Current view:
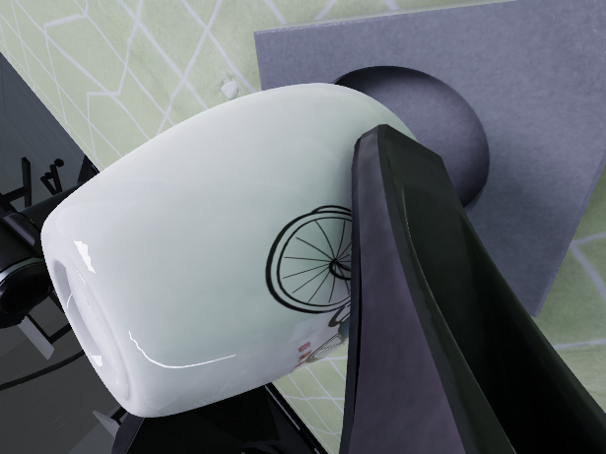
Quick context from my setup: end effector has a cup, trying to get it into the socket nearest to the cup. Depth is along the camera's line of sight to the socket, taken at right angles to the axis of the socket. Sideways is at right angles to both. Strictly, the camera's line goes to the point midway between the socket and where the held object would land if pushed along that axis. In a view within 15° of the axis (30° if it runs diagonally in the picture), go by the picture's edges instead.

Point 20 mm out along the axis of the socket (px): (358, 185)
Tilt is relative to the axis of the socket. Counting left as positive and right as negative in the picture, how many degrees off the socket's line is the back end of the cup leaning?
11°
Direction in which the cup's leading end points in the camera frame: [0.69, -0.34, 0.64]
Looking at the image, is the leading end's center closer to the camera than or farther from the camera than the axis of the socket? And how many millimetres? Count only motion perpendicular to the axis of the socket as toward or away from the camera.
Closer, 0.9 mm
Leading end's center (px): (318, 204)
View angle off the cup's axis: 41°
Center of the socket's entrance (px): (377, 164)
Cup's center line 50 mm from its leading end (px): (194, 265)
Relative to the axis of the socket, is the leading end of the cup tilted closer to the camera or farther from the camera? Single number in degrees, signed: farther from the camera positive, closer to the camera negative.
3
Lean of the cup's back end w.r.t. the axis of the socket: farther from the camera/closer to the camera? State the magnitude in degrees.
Closer, 3°
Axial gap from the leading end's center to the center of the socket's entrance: 44.4 mm
